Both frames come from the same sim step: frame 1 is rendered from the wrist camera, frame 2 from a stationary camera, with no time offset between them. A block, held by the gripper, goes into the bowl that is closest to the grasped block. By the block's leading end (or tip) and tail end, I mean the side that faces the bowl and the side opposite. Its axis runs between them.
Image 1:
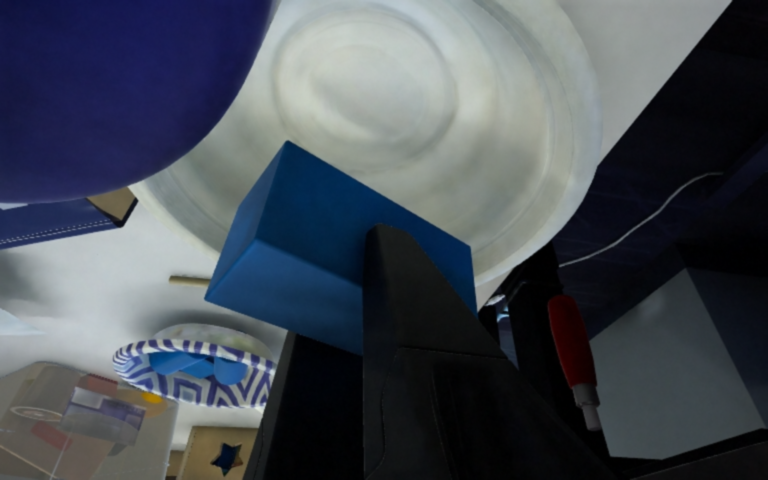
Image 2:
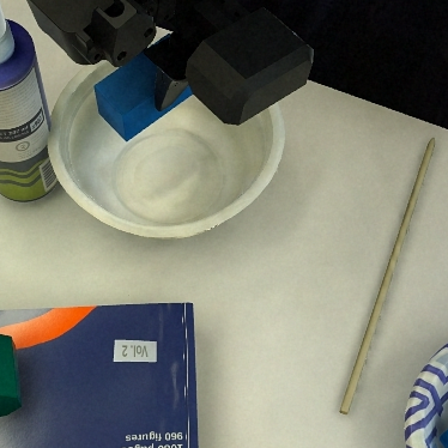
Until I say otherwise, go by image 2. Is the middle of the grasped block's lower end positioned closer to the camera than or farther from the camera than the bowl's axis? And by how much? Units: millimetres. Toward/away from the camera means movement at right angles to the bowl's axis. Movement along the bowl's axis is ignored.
farther, 7 mm

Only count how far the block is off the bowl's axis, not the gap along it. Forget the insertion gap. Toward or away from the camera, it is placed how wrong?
Too far away from the camera

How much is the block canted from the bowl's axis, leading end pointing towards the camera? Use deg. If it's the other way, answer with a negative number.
-1

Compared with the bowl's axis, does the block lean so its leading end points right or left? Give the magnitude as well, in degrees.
right, 1°
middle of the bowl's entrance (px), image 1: (352, 191)
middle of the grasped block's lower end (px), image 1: (359, 226)
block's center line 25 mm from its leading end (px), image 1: (350, 303)
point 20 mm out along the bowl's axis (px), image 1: (347, 237)
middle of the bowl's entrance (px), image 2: (164, 132)
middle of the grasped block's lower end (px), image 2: (149, 101)
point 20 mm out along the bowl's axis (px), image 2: (163, 114)
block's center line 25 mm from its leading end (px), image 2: (146, 78)
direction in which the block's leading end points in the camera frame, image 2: [0.07, 0.37, 0.92]
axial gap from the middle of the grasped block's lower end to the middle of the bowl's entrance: 25 mm
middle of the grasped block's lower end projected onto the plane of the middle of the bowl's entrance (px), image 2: (150, 124)
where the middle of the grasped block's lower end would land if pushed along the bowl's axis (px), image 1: (364, 168)
